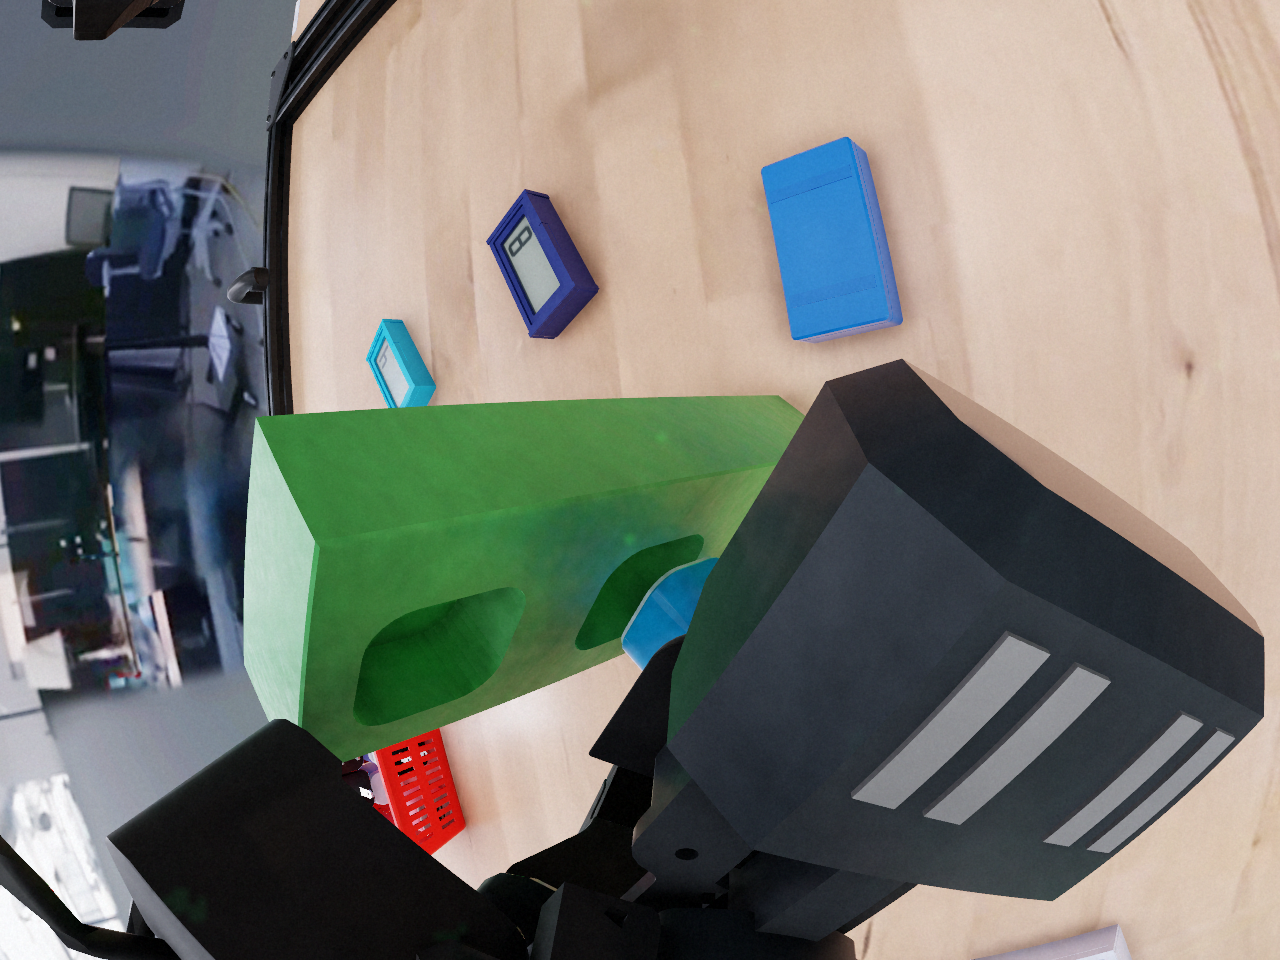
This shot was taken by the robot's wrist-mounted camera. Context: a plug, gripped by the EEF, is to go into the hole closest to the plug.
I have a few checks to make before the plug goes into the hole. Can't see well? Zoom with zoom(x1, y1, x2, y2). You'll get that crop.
zoom(490, 470, 740, 720)
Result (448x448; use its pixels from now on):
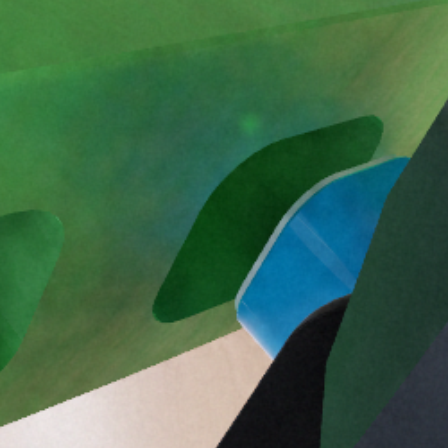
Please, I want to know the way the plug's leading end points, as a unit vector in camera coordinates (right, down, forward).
[-0.66, -0.60, 0.46]
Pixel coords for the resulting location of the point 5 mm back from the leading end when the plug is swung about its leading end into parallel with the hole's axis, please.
[337, 251]
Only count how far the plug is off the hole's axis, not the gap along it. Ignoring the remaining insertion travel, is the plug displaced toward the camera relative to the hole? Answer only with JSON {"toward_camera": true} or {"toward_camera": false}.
{"toward_camera": false}
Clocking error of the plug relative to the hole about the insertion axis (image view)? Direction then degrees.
CW 2.4 deg
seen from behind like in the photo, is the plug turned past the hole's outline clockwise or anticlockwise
clockwise
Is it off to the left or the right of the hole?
right
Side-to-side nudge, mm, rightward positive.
-3.8 mm
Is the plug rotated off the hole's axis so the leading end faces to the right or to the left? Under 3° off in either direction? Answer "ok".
ok
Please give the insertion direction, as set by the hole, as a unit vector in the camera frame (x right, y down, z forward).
[-0.64, -0.60, 0.48]
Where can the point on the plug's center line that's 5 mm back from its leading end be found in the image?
[338, 251]
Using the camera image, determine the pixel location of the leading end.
[315, 229]
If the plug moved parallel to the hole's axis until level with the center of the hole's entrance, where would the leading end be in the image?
[309, 223]
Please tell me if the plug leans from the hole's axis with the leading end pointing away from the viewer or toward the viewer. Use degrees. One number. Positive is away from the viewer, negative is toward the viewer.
-1.2
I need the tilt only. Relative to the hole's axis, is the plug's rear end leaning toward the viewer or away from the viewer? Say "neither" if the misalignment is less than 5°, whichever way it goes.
neither
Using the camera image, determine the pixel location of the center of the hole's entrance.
[271, 220]
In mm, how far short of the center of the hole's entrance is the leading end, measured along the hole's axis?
1.3 mm
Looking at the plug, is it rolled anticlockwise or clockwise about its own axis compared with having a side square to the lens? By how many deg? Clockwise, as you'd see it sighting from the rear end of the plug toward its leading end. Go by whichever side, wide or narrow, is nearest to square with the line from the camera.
Anticlockwise, 35.8°
